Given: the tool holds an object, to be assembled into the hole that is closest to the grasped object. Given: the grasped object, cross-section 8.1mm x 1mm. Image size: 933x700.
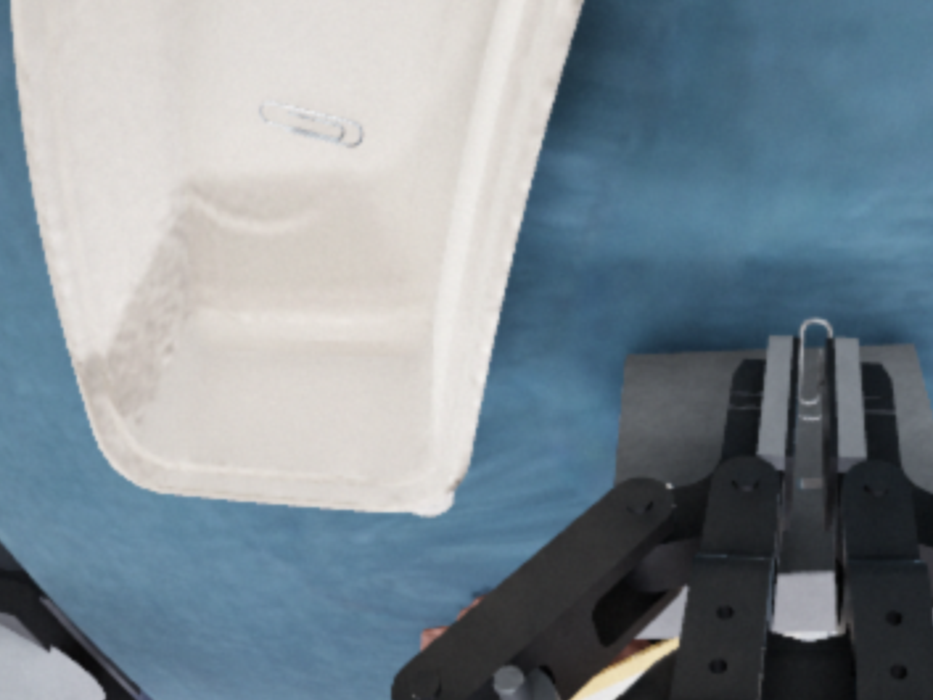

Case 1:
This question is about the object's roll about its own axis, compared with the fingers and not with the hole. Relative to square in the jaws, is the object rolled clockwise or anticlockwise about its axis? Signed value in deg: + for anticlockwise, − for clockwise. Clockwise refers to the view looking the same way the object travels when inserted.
-1.0
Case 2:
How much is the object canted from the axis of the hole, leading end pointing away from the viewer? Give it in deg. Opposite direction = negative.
-3.0
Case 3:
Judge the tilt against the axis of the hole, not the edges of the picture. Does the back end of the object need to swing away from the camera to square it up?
No
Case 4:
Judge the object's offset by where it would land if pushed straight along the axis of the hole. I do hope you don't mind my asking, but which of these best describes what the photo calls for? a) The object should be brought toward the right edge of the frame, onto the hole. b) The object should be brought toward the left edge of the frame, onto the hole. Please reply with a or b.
a
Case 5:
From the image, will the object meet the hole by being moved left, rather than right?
No
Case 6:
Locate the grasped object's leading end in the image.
x=809, y=419
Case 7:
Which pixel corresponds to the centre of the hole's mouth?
x=821, y=482
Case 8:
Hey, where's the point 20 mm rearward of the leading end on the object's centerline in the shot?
x=812, y=354
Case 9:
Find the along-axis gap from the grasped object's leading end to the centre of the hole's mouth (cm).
2.62 cm
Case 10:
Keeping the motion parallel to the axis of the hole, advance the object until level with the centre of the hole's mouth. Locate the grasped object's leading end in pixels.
x=805, y=487
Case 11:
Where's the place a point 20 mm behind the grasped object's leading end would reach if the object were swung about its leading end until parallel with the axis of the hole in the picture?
x=812, y=358
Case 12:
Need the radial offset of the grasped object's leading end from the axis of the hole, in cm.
0.45 cm
